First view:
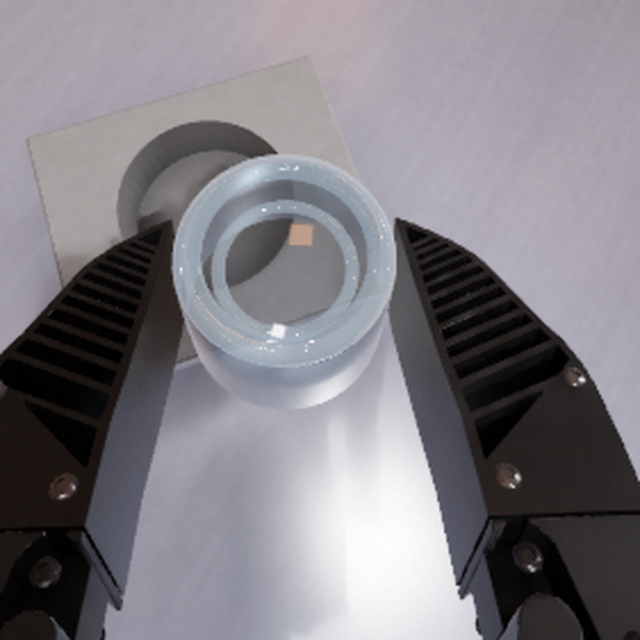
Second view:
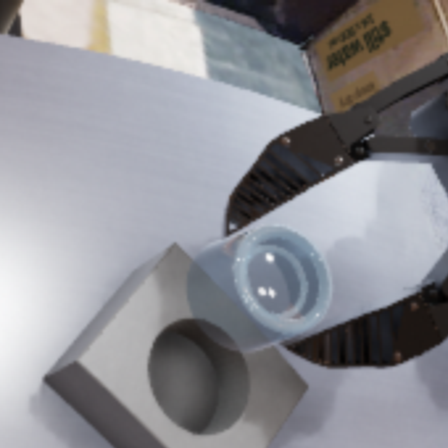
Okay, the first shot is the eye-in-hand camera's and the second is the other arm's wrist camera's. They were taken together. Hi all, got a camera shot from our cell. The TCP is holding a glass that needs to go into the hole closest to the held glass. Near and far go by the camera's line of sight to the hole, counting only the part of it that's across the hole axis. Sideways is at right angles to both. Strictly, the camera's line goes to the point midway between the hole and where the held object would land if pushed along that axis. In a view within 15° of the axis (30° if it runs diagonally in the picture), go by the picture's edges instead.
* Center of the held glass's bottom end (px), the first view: [286, 307]
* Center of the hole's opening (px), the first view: [206, 202]
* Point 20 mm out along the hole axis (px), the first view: [198, 182]
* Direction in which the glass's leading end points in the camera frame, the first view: [-0.02, 0.44, 0.90]
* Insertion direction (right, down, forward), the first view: [-0.04, 0.28, 0.96]
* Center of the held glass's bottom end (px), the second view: [239, 294]
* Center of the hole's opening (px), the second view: [200, 376]
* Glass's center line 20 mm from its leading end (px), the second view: [260, 287]
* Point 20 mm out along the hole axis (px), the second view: [225, 367]
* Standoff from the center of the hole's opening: 12 mm
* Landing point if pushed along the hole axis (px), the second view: [225, 301]
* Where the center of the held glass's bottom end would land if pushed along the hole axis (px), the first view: [285, 310]
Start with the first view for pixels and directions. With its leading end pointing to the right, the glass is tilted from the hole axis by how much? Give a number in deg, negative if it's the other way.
2
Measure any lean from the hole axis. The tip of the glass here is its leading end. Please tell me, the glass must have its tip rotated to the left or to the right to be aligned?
To the left.
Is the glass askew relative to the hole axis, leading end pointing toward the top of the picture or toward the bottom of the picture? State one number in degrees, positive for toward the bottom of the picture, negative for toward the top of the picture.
10
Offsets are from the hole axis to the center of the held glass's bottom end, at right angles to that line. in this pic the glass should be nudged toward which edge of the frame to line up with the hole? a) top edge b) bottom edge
a
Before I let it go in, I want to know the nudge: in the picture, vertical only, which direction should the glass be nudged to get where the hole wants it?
Up
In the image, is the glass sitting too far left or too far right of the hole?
Right
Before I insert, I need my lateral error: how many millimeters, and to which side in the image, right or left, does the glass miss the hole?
23 mm, right
